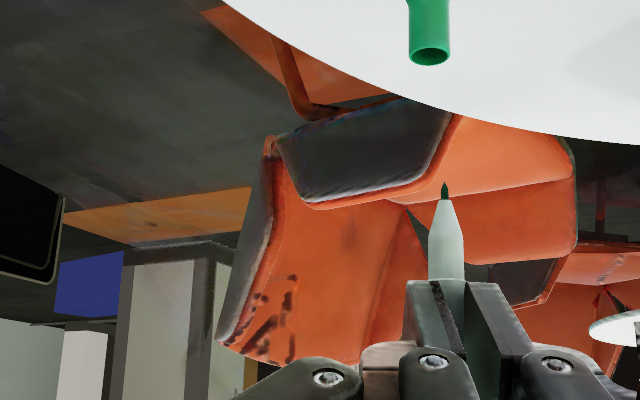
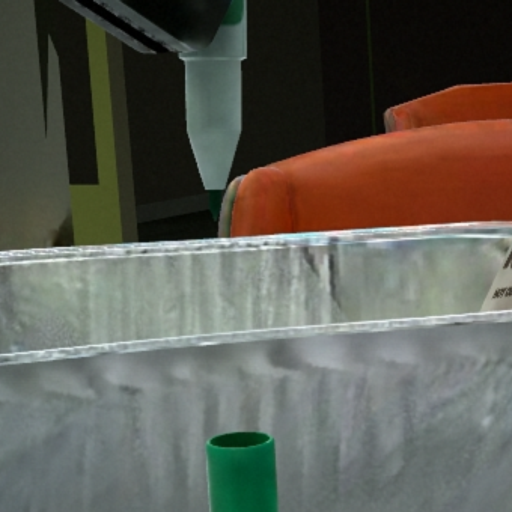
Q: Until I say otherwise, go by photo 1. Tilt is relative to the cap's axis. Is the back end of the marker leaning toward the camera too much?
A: No

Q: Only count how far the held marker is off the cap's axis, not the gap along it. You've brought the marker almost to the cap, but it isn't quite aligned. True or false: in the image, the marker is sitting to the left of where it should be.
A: False

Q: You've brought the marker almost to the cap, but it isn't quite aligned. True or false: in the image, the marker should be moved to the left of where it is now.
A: True
